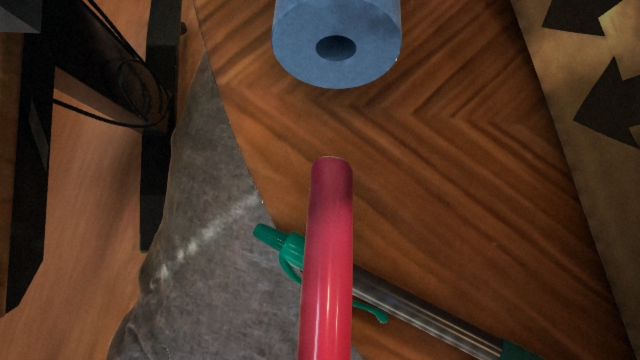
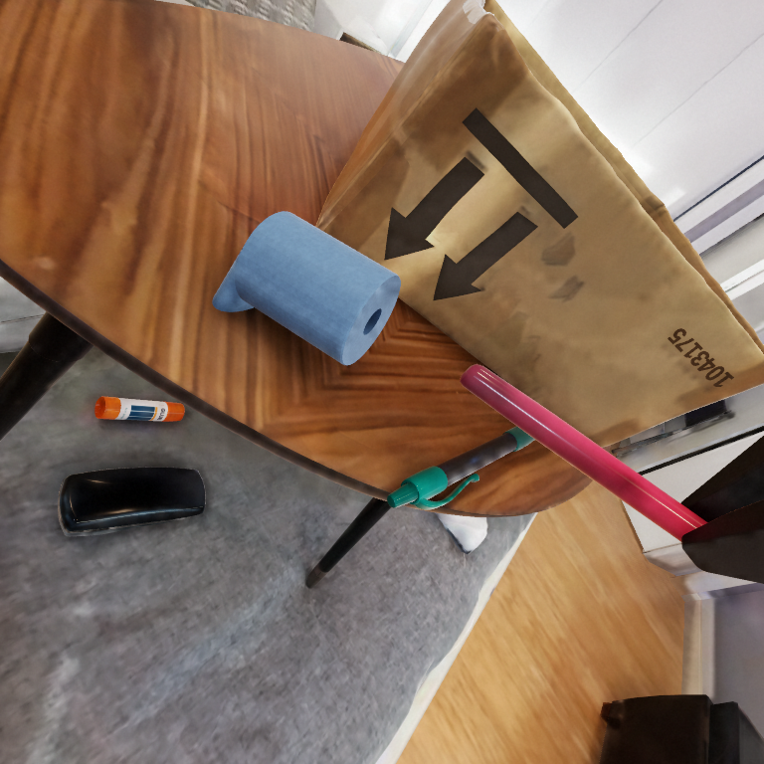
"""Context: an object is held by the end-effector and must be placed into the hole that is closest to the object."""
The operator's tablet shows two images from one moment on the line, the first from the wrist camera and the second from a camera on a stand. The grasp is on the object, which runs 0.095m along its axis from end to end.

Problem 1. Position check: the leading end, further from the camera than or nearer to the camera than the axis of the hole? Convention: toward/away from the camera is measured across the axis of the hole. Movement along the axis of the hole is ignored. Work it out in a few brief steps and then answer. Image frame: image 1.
Image 1: leading end at (332, 158), hole at (335, 48)
Image 2: leading end at (464, 371), hole at (372, 321)
Let g be the gap along the axis, d the offset away from image 1's camera, and s the offset to the right in image 1
s ≈ 0.2 mm
In image 1 it looks 23.8 mm out along the axis: 0.73 g + 0.68 d = 23.8
In image 2 it looks -1.9 mm across the axis (down is positive): 0.79 d - 0.62 s = -1.9
Solving: g = 34.7 mm, d = -2.2 mm
Answer: Nearer
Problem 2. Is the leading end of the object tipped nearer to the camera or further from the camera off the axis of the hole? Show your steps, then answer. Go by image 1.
If it were straight, the object would be seen about 62° from end-on
It's seen about 67° from end-on
Its rear end leans 67 - 62 = 5° further from the camera, so its leading end points nearer to the camera
Answer: Nearer
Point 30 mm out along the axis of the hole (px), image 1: (331, 145)
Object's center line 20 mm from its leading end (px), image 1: (327, 244)
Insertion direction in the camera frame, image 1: [0.05, -0.91, 0.42]
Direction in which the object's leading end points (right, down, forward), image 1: [0.05, -0.94, 0.34]
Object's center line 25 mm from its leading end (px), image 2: (530, 418)
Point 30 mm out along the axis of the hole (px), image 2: (448, 368)
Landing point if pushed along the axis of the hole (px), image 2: (374, 316)
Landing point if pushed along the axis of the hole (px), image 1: (336, 42)
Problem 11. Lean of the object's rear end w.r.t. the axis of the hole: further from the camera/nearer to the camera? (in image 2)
Further
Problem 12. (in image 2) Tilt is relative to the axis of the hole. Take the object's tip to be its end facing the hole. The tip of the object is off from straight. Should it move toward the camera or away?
away
